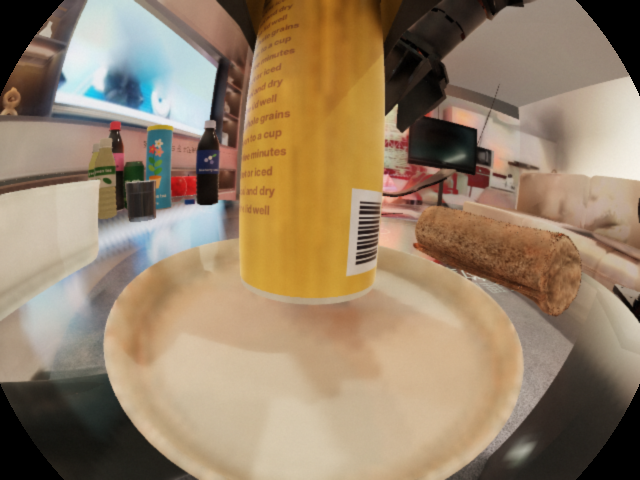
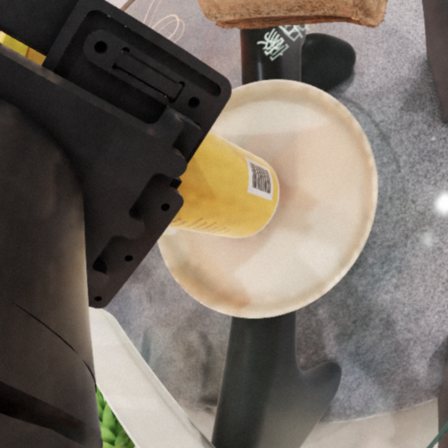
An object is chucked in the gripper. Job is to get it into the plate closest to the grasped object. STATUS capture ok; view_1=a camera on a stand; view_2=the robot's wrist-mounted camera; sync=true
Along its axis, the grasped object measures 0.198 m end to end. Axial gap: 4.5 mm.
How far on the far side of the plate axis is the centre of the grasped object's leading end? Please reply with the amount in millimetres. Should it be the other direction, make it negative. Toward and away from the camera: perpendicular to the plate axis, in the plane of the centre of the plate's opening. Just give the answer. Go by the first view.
-0.8
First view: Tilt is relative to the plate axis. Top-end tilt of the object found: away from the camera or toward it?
The top end is tilted 5.1° away from the camera.
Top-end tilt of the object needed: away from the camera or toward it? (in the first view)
The top end needs tilting 5.1° toward the camera.
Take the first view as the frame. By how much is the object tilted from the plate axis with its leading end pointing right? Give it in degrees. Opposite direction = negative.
0.4
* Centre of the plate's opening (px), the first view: (312, 284)
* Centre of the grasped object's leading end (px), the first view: (307, 276)
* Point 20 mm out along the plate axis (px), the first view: (314, 246)
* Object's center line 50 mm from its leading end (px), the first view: (312, 173)
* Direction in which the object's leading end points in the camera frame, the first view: [-0.05, 0.98, 0.17]
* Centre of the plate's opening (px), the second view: (246, 194)
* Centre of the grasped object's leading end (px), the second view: (242, 196)
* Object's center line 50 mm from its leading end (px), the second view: (201, 182)
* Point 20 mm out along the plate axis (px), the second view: (233, 190)
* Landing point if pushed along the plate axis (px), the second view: (245, 197)
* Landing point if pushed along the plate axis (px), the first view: (307, 284)
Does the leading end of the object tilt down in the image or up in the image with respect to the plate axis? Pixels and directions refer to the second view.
Down
